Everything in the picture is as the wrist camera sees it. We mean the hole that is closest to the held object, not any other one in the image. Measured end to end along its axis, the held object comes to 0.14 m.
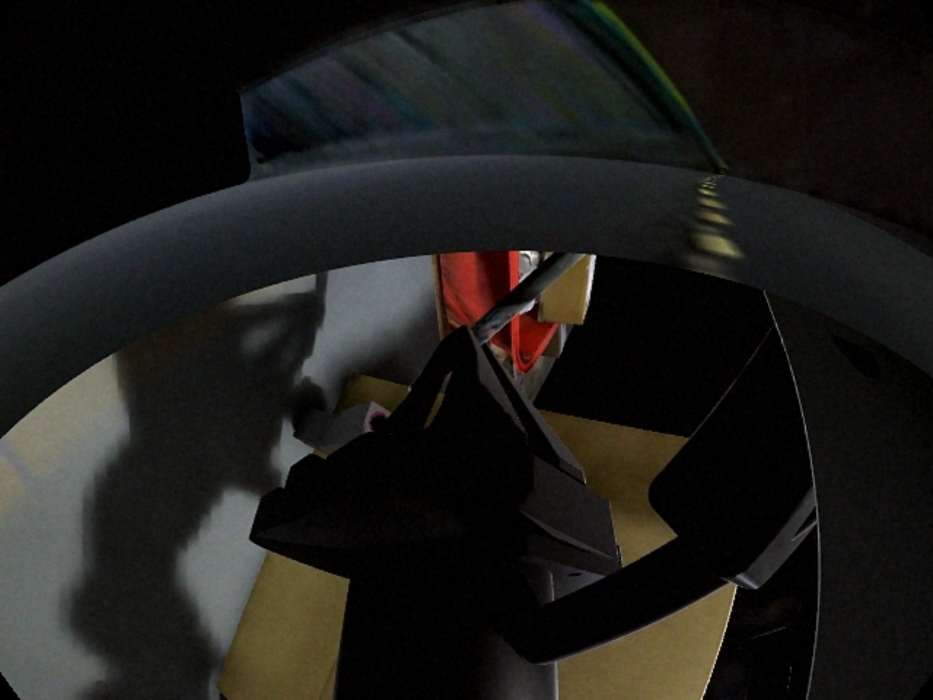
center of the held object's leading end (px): (413, 391)
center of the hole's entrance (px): (379, 424)
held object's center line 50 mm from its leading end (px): (492, 321)
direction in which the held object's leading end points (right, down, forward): [-0.71, 0.62, 0.32]
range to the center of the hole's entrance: 19.9 cm
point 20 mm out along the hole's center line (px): (402, 418)
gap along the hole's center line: 26 mm
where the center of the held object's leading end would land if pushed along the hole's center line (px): (383, 401)
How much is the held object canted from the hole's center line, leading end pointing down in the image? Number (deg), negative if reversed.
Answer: 21
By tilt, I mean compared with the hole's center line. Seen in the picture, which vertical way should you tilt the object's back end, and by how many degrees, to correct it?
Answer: Down, 21°
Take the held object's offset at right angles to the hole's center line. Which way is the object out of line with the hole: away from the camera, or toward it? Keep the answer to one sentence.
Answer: It is out of line away from the camera.
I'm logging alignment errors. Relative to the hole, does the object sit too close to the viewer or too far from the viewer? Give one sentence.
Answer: It sits too far from the viewer.
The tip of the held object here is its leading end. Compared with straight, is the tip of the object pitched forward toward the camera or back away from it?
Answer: The tip is pitched forward toward the camera.
